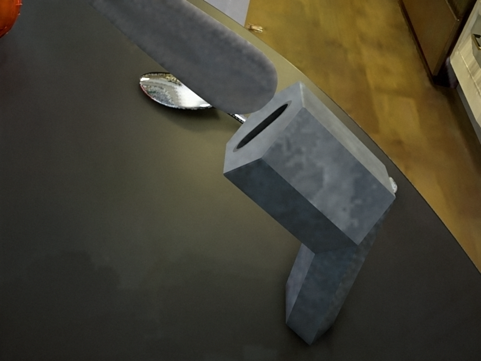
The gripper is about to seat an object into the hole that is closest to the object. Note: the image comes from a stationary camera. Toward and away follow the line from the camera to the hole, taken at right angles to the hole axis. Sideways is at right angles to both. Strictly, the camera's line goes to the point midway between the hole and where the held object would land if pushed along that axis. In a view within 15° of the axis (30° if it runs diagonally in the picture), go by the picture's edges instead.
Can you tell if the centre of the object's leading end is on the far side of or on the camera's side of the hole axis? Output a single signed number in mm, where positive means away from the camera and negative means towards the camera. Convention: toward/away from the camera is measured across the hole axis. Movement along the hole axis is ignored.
-10.7
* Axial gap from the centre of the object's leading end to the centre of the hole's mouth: 7.5 mm
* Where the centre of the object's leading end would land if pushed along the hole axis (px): (285, 119)
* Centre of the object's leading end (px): (267, 102)
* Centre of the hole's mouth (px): (261, 126)
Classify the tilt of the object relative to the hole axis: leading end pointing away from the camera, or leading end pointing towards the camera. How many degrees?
Away, 11 deg
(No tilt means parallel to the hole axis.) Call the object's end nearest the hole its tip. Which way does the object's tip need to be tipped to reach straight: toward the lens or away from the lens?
Toward the lens, by 11°.
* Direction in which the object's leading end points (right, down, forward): [0.73, 0.45, 0.52]
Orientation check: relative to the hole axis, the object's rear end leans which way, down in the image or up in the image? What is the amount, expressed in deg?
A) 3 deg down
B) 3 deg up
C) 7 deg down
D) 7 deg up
C
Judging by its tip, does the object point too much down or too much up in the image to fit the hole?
up
